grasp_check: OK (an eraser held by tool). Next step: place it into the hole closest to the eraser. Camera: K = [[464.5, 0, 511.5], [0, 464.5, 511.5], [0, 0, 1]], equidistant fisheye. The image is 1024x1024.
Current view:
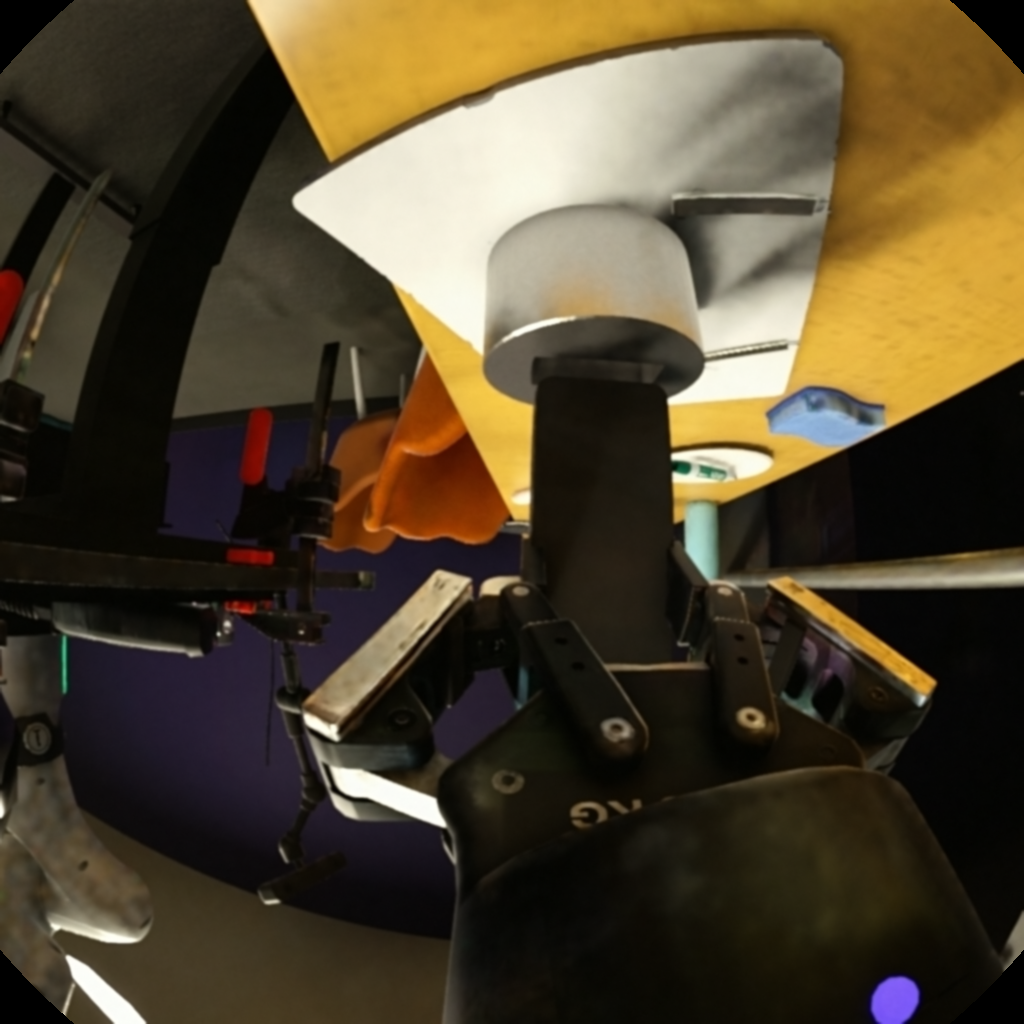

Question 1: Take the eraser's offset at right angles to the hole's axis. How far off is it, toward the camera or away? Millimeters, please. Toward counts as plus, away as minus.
+6.2 mm

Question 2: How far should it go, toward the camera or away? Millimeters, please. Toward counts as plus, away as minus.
-6.2 mm

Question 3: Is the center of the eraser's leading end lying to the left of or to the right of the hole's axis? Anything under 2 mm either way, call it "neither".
neither

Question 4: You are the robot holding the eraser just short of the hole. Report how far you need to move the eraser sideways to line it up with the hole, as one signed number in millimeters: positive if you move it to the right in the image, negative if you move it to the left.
-1.1 mm

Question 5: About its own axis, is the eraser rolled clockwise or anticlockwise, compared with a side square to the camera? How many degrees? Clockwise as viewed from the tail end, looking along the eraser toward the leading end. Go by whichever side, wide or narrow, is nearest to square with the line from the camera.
Clockwise, 11°

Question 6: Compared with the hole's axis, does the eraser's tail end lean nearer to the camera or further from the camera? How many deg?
Nearer, 2°

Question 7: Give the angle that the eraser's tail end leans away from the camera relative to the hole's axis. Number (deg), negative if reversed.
-2

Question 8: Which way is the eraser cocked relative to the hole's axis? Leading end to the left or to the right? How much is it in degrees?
Right, 1°

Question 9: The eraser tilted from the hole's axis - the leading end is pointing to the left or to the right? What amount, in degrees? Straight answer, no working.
Right, 1°
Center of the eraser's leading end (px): [597, 391]
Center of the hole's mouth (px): [594, 374]
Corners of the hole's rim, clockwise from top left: [532, 356], [666, 365], [645, 391], [528, 385]
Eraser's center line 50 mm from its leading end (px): [599, 513]
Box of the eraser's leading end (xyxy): [538, 374, 661, 408]
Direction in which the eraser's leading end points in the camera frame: [0.04, -0.98, 0.17]
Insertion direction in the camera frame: [0.01, -0.99, 0.14]
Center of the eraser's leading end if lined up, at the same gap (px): [595, 397]
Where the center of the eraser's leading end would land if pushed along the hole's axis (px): [596, 368]
